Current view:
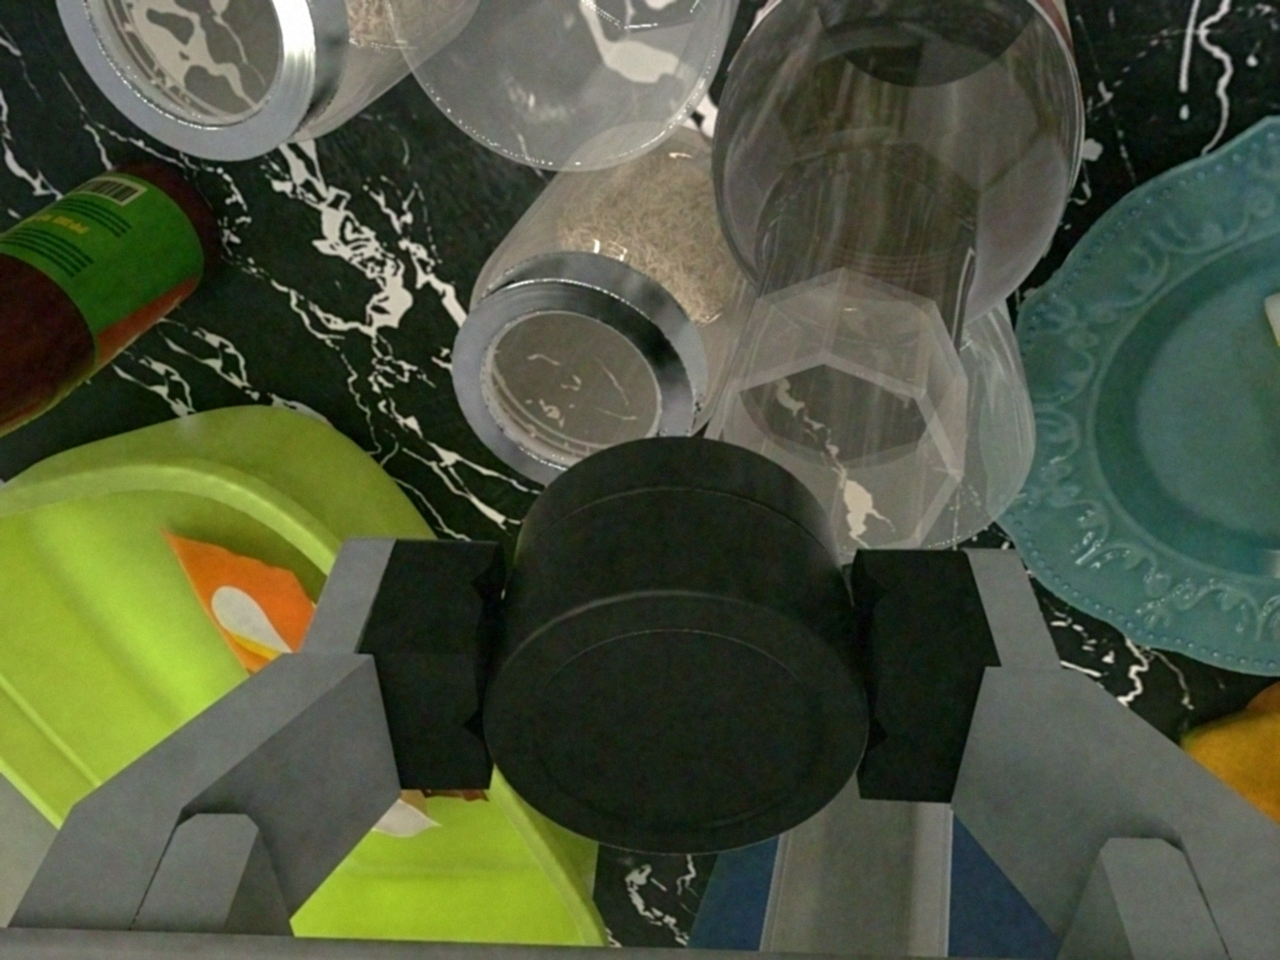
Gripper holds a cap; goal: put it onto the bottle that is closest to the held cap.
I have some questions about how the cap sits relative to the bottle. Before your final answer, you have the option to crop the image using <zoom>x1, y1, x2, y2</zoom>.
<zoom>370, 160, 1080, 870</zoom>
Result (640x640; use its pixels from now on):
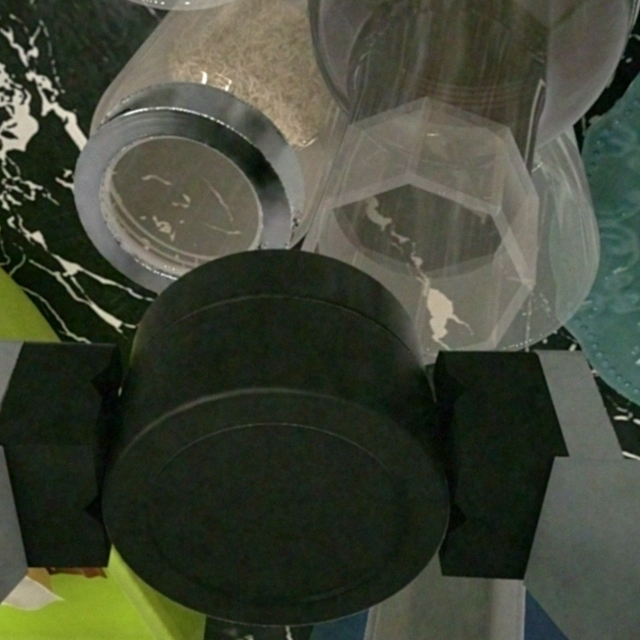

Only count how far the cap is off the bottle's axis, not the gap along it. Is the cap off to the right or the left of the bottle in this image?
The left

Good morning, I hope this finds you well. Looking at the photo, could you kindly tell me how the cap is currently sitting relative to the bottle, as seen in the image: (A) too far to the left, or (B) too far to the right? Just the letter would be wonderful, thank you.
A

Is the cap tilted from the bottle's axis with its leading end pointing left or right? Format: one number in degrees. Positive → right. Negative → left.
-12

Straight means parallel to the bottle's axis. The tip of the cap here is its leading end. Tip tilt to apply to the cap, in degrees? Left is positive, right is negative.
-12°

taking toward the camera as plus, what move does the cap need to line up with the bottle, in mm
+5.2 mm

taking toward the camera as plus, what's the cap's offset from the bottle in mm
-5.2 mm

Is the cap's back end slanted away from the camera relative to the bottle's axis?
no

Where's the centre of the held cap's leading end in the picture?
(276,367)

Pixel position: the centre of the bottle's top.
(410,276)

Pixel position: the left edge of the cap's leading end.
(132,346)

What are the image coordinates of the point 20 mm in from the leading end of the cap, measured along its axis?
(274,497)

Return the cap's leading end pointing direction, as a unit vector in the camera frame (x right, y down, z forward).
[0.04, -0.57, 0.82]

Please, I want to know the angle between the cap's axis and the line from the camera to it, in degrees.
40 deg

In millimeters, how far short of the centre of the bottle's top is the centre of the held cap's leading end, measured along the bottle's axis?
16.7 mm

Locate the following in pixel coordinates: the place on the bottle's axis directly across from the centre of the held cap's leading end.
(392,364)

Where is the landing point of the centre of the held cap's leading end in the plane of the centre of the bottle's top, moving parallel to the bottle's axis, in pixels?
(305,282)

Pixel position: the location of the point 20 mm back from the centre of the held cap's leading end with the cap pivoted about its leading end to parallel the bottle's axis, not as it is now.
(231,498)

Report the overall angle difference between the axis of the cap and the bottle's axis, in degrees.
13 deg
